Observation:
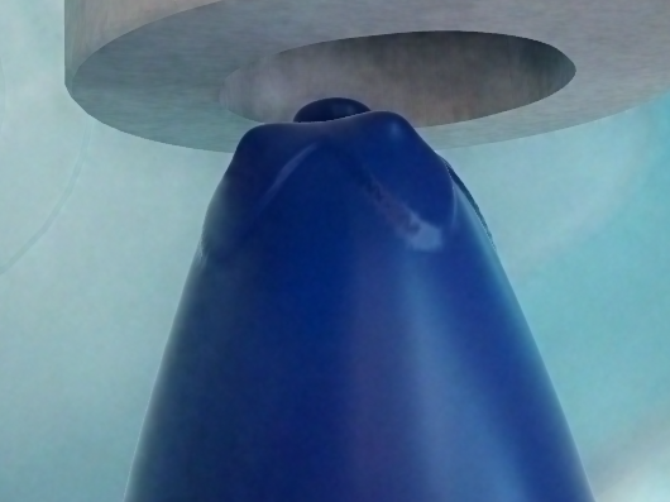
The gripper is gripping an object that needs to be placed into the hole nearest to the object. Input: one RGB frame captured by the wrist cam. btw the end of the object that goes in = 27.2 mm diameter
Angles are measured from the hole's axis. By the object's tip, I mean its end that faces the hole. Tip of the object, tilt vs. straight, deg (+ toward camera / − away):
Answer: -14°
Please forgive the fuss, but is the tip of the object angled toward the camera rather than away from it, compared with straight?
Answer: No
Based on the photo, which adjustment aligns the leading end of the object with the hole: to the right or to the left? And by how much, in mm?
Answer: right, 5.5 mm
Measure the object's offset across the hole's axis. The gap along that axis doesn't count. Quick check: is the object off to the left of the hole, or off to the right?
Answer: It's off to the left.
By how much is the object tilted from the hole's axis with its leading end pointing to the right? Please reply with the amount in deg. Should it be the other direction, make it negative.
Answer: 0
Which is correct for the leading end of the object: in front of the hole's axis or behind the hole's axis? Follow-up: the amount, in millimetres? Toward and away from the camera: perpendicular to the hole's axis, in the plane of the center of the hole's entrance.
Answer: behind, 3.6 mm
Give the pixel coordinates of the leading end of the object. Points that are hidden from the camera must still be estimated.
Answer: (332,108)
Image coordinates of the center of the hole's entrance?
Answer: (397,88)
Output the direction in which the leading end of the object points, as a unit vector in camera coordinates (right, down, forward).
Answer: [-0.09, -0.89, 0.45]
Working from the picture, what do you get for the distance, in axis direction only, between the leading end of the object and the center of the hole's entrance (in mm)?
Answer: 0.4 mm
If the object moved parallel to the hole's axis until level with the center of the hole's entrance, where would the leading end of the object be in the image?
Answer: (332,104)
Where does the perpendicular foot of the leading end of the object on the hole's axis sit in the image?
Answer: (397,93)
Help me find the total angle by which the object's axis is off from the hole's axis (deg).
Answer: 14 degrees
